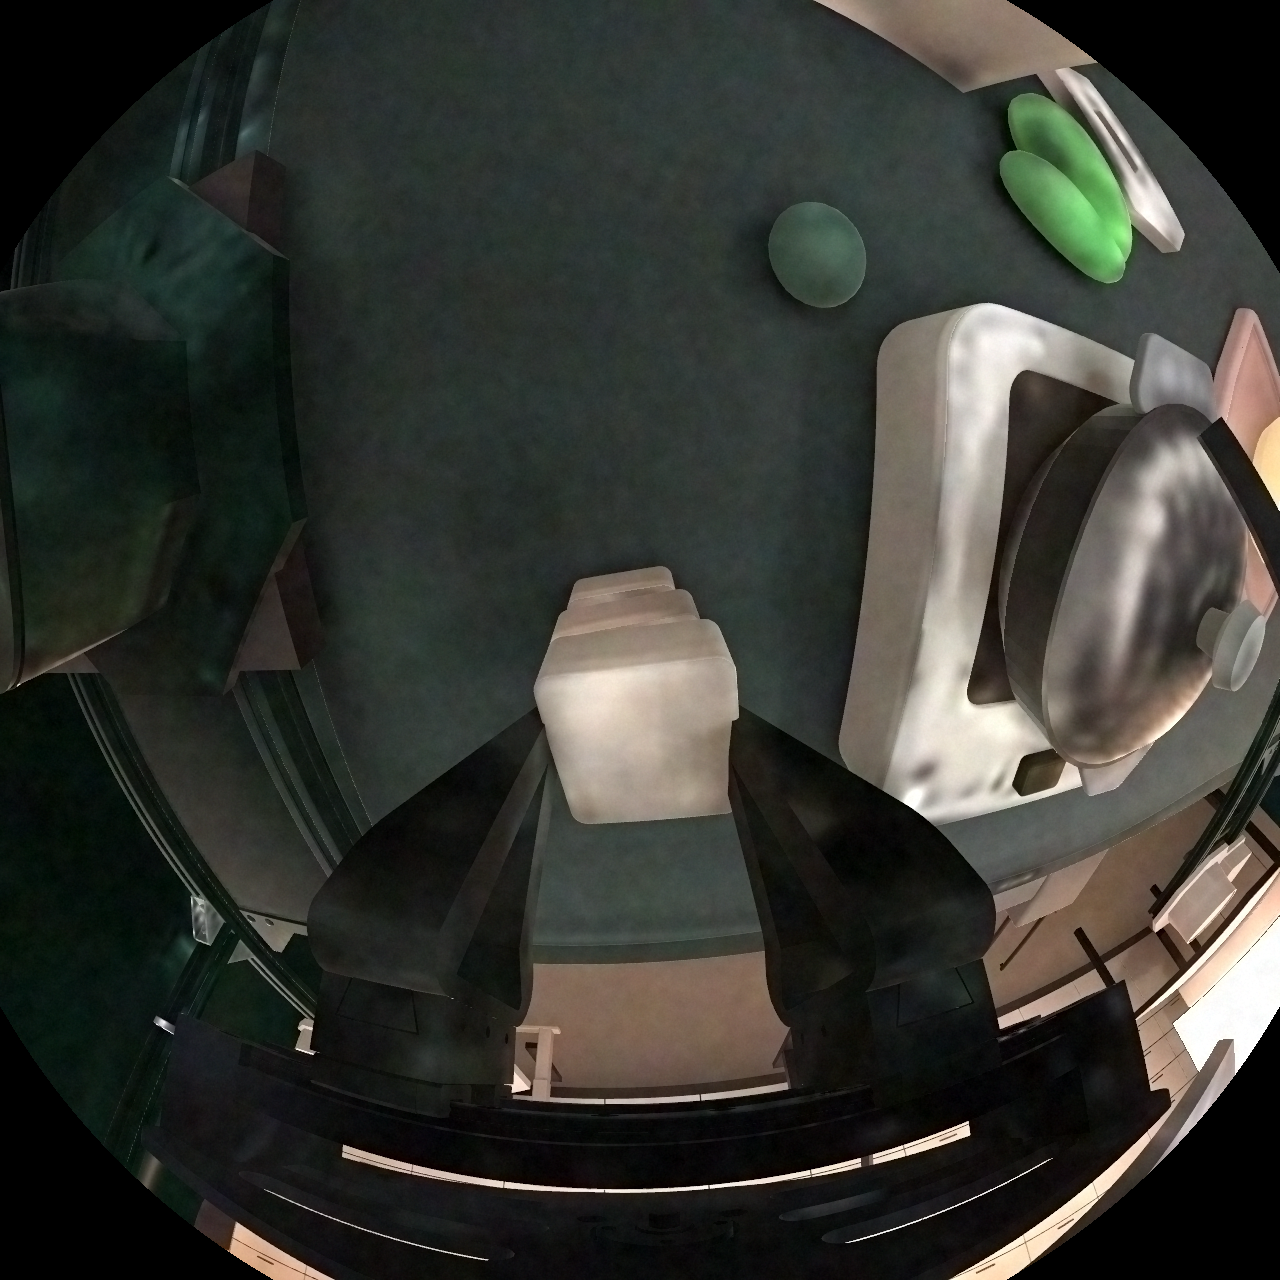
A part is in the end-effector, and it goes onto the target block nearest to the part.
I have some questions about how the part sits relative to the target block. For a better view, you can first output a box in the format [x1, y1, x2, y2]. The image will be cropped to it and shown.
[440, 470, 780, 810]
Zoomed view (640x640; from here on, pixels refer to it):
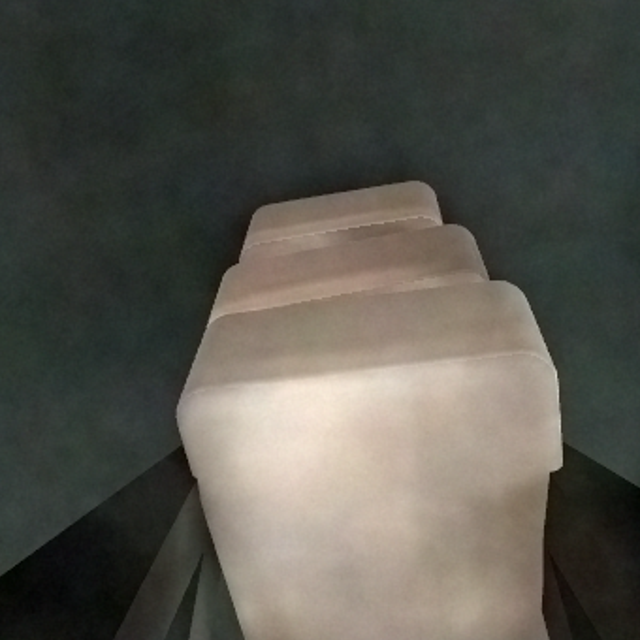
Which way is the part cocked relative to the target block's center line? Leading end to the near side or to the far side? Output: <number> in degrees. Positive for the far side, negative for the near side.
2
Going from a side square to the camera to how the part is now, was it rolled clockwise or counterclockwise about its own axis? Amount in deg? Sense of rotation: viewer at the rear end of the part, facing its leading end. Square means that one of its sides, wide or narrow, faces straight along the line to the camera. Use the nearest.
6° counterclockwise
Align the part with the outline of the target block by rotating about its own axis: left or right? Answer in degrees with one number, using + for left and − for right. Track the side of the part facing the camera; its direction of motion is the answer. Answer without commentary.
1
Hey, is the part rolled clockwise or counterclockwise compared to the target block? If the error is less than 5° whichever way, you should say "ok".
ok
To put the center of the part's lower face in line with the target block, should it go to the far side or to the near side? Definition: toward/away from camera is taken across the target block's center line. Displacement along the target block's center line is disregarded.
Far side
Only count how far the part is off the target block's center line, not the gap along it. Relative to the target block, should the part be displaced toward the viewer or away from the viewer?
Away from the viewer
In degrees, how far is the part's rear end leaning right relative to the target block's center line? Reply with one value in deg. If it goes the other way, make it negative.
-1
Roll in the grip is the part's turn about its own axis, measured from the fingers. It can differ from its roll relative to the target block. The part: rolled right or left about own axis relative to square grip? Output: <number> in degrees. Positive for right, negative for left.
-7
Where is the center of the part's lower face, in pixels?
[383, 438]
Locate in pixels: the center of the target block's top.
[361, 416]
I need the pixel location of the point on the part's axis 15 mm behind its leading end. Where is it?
[386, 503]
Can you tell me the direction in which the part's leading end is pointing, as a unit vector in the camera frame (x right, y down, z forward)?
[-0.01, -0.39, 0.92]
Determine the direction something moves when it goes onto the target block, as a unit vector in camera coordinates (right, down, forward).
[-0.03, -0.42, 0.91]
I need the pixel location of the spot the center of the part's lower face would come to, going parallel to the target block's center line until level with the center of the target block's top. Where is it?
[380, 382]
